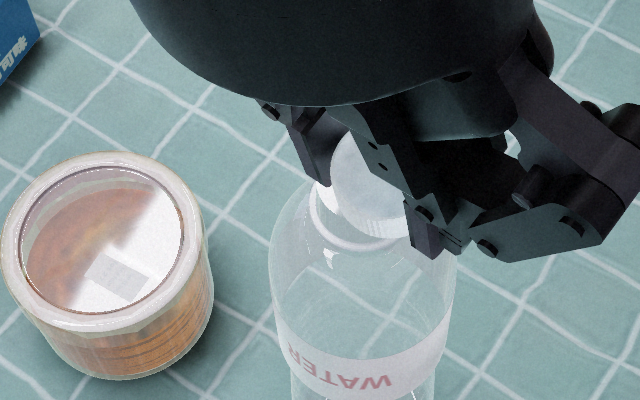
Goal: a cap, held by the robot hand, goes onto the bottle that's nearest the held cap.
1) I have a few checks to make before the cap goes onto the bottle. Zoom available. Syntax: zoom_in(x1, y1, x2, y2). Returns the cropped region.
zoom_in(290, 60, 560, 330)
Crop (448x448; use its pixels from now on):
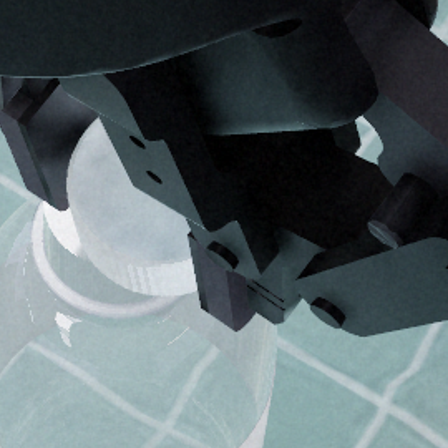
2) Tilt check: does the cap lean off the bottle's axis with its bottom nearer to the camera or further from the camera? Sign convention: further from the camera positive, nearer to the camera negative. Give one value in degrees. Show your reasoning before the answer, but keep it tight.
Bottom at (167, 208)
10 mm back along its center line: (162, 185)
If it were straight, that would be at (168, 178)
The difference has a component of 7.3 px nearer to the camera
At about 5.47 px/mm, that's 7.3 / 5.47 = 1.3 mm
Its top leans asin(1.3 / 10) = 7° that way, so its bottom points further from the camera
Answer: 7
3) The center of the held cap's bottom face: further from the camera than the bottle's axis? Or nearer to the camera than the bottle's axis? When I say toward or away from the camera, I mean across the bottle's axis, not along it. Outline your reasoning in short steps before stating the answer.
Bottom at (167, 208), bottle at (119, 197)
Gap along the axis ≈ 4.8 mm
Pushed straight on, it lands at (166, 222)
Its miss has a component of 24.0 px nearer to the camera
Scale that way ≈ 5.27 px/mm
Offset = 24.0 / 5.27 = 4.6 mm
Answer: nearer
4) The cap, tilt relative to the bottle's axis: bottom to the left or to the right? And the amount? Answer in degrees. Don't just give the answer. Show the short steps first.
Bottom at (167, 208)
10 mm back along its center line: (162, 185)
If it were straight, that would be at (168, 178)
The difference has a component of 6.3 px to the left
At about 6.32 px/mm, that's 6.3 / 6.32 = 1.0 mm
Its top leans asin(1.0 / 10) = 6° that way, so its bottom points to the right
Answer: right, 6°
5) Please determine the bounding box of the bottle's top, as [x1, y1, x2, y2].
[41, 131, 198, 267]
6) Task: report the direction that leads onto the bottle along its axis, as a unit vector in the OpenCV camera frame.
[0.03, 0.48, 0.88]
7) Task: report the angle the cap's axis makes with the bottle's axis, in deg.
10°
